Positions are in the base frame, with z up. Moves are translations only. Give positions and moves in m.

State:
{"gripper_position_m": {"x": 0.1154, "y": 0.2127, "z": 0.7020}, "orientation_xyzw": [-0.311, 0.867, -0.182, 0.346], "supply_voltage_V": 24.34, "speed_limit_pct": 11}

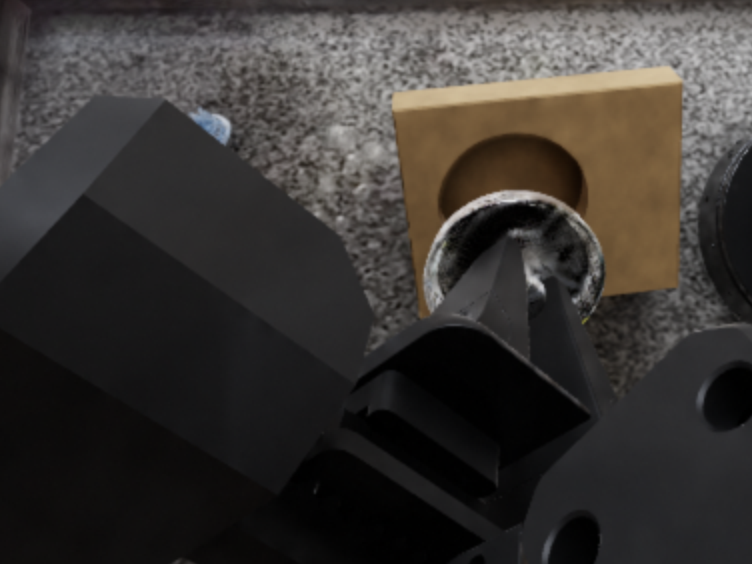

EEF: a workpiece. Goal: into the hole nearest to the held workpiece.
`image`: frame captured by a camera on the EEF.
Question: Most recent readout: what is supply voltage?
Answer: 24.34 V
